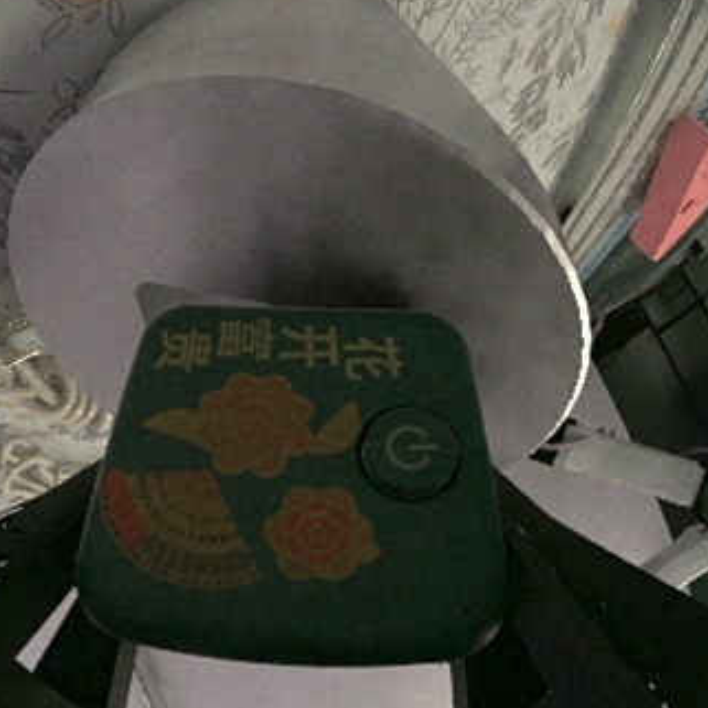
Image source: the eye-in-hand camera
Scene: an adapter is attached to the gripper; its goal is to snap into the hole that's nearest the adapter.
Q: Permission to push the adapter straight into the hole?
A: No. Swing the adapter's rear end 10° to the left, pivoting on its leading end. Shift the adapter 8.9 mm to the left and 12.7 mm away from the viewer. Then guide it straight in.

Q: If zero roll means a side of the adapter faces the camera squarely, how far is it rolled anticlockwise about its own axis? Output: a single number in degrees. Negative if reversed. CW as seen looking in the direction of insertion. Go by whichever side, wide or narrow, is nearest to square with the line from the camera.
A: 2

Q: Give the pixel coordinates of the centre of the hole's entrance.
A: [265, 385]

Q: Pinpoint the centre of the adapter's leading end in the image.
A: [306, 385]

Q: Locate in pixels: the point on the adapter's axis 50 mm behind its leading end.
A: [292, 620]

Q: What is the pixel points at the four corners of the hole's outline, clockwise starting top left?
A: [130, 278], [405, 325], [370, 459], [180, 418]

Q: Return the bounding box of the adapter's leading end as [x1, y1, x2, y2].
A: [170, 296, 442, 440]

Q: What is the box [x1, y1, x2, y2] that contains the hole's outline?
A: [130, 278, 405, 459]

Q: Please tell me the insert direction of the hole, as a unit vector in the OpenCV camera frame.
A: [0.21, -0.64, 0.74]

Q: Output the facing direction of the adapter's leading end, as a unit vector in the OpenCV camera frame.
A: [0.04, -0.68, 0.73]

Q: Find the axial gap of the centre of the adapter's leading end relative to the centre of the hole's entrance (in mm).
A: 4.8 mm

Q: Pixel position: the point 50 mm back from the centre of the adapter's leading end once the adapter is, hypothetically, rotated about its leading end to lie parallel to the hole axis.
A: [242, 611]

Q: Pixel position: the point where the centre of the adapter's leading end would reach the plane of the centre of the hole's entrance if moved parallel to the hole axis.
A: [310, 368]
